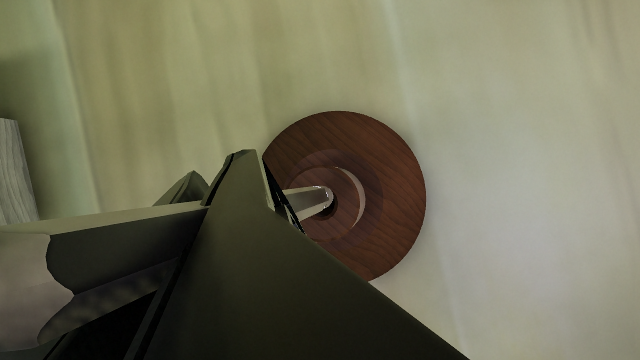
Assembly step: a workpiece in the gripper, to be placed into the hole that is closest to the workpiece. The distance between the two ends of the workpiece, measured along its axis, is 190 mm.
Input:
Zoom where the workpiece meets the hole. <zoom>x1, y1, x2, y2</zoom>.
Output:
<zoom>270, 150, 370, 250</zoom>
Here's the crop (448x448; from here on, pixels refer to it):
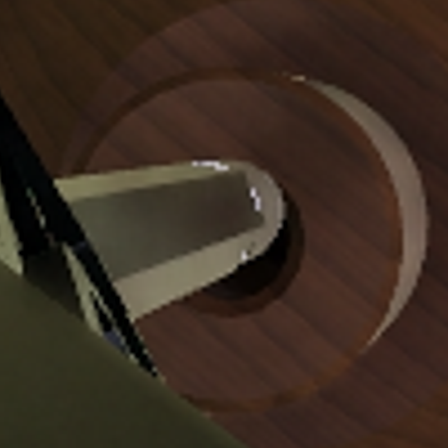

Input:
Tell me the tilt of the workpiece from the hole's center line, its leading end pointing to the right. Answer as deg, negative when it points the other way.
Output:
0

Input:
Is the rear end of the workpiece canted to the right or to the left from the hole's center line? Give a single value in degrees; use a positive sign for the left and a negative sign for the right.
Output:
0

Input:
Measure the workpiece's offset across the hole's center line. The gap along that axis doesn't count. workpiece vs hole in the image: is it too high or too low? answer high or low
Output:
high

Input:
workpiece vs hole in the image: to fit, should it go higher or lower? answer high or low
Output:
low

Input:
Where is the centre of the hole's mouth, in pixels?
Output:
x=228, y=239

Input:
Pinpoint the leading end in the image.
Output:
x=240, y=208

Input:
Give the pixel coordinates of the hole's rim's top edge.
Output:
x=228, y=170

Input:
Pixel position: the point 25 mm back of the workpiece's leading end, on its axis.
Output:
x=197, y=220

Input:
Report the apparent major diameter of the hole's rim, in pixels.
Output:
139

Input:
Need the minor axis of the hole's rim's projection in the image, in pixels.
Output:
135

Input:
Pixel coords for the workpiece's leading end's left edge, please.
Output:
x=195, y=208

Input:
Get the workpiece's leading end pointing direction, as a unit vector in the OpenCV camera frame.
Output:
[0.12, -0.01, 0.99]

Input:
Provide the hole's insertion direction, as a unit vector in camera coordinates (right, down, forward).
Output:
[0.12, 0.00, 0.99]

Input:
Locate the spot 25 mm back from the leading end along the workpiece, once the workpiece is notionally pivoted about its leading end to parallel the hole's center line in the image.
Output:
x=196, y=217

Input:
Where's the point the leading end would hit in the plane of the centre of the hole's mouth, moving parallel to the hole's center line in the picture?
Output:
x=241, y=208
